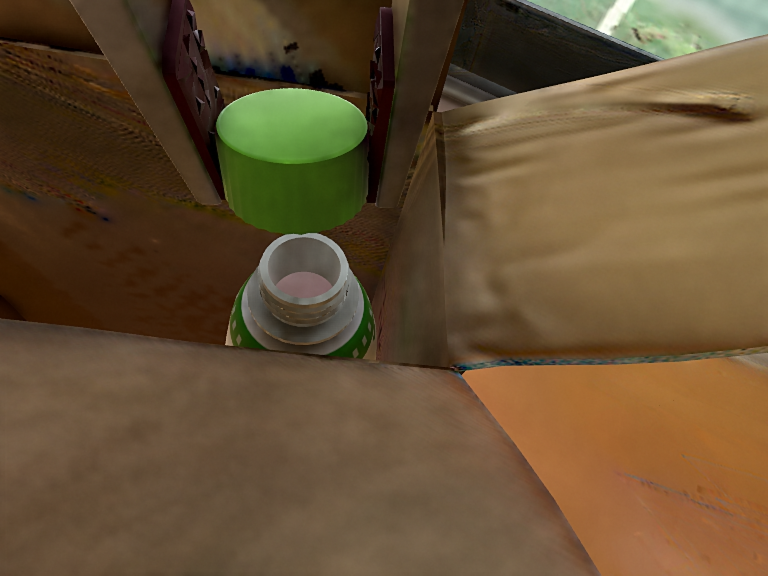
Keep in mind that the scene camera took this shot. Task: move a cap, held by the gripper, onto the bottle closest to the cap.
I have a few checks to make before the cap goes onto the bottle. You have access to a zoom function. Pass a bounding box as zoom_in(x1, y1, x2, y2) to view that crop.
zoom_in(130, 10, 460, 340)
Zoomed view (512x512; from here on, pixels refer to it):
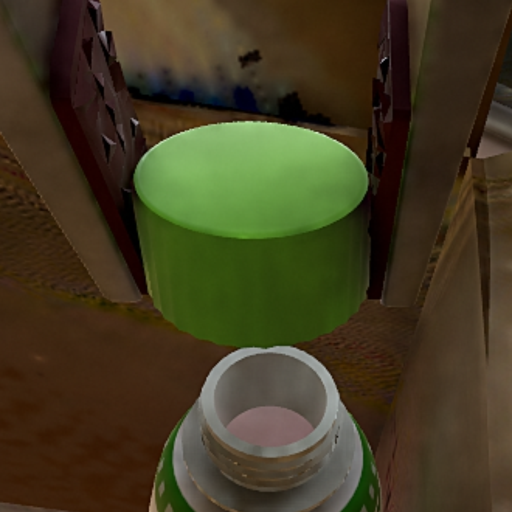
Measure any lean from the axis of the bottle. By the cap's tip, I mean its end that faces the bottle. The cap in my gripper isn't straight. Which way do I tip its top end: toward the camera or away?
Toward the camera.
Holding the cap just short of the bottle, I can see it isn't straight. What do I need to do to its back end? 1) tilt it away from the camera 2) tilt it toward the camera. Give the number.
2
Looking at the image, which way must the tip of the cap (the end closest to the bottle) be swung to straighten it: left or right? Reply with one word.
left
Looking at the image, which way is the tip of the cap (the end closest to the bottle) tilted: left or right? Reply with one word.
right
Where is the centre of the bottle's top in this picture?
[271, 397]
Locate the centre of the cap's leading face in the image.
[260, 276]
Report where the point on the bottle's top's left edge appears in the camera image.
[200, 396]
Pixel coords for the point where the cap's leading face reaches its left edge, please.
[148, 277]
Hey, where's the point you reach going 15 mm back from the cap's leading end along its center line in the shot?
[254, 181]
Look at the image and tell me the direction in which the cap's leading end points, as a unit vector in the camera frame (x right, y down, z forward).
[-0.08, 0.67, 0.74]
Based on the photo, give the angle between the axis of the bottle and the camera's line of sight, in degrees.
33°
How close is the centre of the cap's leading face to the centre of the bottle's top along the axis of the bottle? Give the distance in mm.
32.5 mm
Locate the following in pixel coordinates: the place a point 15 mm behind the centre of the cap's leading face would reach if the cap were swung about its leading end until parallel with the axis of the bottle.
[260, 196]
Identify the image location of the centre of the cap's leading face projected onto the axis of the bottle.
[273, 277]
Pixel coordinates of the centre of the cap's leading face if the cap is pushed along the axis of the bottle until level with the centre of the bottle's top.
[261, 397]
